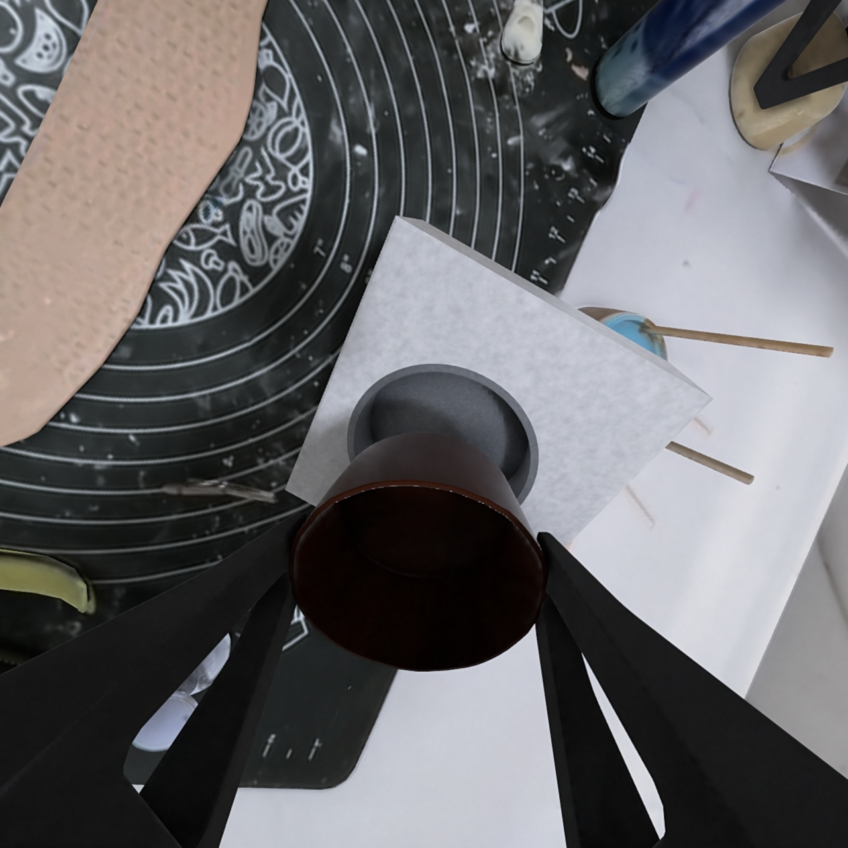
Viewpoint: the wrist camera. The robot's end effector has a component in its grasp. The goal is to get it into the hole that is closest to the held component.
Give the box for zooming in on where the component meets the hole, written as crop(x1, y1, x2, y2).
crop(270, 340, 620, 690)
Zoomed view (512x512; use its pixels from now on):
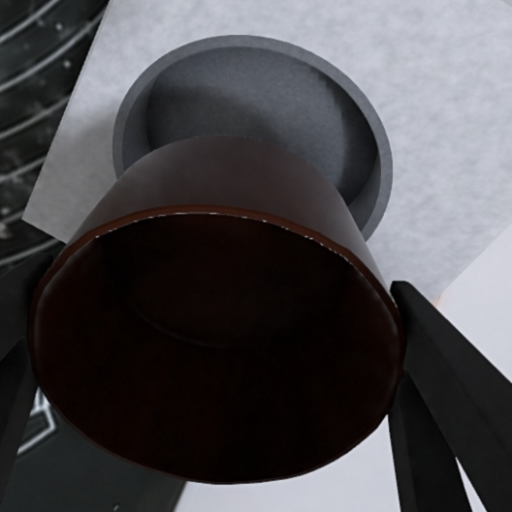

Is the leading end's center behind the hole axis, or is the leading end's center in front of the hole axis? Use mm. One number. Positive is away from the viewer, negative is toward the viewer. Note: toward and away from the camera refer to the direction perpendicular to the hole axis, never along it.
9.8

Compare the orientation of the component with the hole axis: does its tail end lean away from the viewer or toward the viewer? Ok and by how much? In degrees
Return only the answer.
toward, 2.3°

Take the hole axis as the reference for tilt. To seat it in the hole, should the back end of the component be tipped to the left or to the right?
left

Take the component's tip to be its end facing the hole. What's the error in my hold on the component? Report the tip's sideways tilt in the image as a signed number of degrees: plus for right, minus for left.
-7.8°

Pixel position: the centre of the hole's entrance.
(245, 171)

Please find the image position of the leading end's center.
(225, 246)

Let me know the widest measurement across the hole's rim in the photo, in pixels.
263 px

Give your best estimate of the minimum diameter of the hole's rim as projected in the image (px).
224 px

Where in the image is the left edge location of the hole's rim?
(123, 129)

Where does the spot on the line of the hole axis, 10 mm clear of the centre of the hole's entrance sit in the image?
(237, 194)

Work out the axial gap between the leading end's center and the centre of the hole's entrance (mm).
16.2 mm

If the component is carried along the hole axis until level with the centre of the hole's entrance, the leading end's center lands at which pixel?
(239, 205)

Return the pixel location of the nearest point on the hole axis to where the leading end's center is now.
(232, 210)
